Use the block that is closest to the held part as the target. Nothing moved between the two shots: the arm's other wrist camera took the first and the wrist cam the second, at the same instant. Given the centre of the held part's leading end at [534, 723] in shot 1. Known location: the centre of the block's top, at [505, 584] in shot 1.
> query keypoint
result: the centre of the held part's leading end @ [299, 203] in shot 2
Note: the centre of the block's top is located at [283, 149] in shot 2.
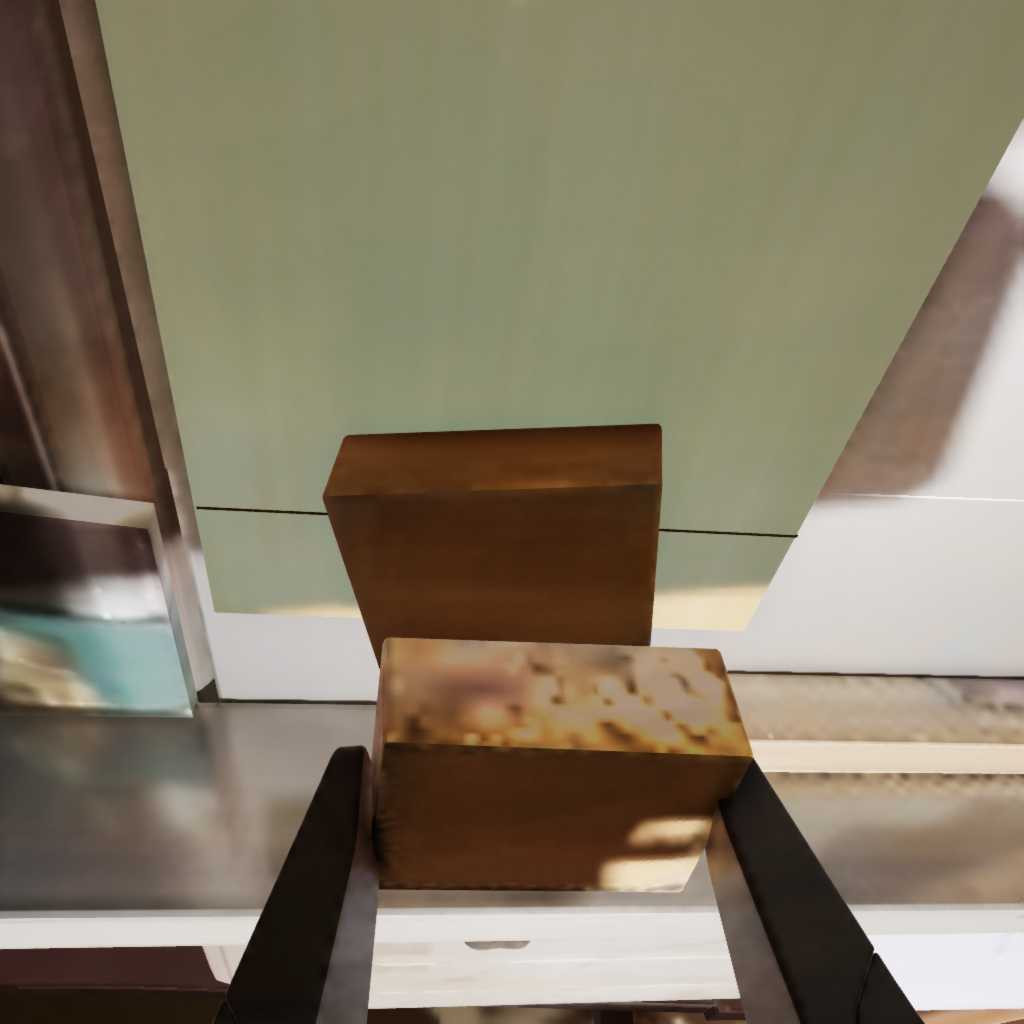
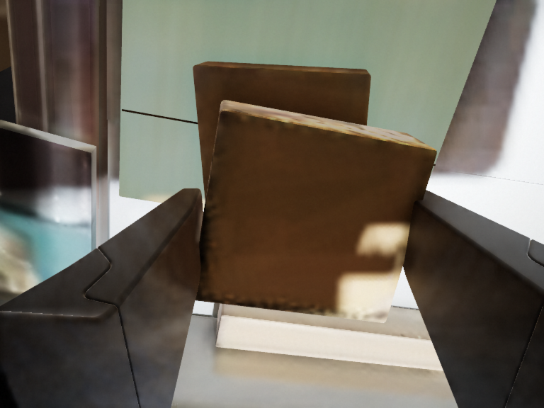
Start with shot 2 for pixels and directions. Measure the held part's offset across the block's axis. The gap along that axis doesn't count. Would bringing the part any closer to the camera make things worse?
No

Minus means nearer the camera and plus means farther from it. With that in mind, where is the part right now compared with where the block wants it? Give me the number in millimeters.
+6.1 mm

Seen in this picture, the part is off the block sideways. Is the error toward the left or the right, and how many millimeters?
Toward the right, 1.9 mm

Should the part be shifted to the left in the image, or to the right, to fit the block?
It should be shifted to the left.

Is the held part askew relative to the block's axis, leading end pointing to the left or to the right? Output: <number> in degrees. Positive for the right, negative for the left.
1

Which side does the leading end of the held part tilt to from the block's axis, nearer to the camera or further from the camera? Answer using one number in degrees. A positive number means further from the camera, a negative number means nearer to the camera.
1

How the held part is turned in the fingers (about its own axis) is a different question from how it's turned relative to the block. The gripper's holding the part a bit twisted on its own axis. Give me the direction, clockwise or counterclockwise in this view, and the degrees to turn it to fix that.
Counterclockwise, 11°

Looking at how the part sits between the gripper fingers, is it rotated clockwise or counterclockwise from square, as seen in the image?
Clockwise

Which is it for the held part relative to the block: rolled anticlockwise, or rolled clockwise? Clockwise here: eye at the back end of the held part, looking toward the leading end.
Clockwise

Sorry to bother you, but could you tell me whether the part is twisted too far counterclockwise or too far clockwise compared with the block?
Clockwise
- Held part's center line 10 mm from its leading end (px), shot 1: [537, 789]
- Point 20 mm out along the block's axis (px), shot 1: [512, 702]
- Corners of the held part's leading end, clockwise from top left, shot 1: [379, 627], [746, 646], [657, 799], [368, 789]
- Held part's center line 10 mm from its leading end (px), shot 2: [301, 224]
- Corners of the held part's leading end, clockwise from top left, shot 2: [219, 96], [423, 134], [365, 292], [195, 266]
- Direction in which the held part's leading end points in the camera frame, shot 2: [-0.01, -0.48, 0.88]
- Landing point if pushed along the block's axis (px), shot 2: [293, 168]
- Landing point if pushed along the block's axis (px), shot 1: [525, 604]

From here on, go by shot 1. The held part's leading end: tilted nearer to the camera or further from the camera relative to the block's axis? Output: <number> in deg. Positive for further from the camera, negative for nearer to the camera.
0

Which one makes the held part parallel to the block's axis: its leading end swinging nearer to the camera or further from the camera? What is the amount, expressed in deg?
0°

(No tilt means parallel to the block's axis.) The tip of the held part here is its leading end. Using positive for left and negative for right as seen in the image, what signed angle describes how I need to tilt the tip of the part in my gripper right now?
2°

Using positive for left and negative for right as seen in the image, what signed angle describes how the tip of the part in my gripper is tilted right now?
-2°
